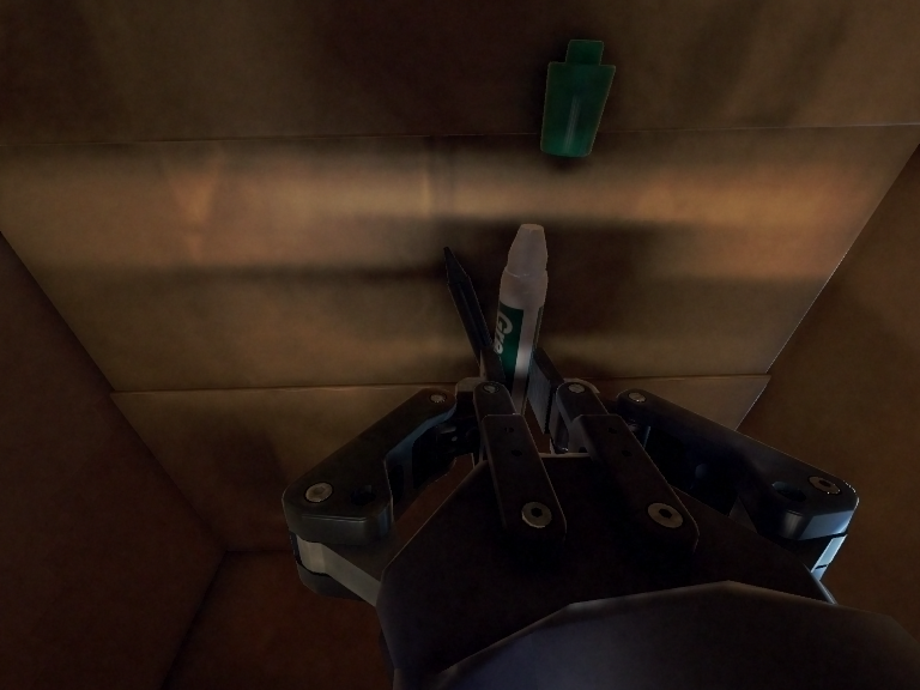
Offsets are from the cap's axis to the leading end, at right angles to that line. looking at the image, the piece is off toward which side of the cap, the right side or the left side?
the left side
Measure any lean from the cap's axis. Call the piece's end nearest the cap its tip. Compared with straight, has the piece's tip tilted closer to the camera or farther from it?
Farther from the camera.
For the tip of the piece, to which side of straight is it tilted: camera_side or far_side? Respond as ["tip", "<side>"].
["tip", "far_side"]
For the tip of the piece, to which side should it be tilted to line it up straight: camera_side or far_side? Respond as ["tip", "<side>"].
["tip", "camera_side"]
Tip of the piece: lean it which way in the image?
Right
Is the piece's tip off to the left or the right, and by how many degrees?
The left, 1.6°
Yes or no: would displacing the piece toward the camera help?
No
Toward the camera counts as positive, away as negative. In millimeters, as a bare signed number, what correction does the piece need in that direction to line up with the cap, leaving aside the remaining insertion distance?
-6.7
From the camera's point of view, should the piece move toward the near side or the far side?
Toward the far side.
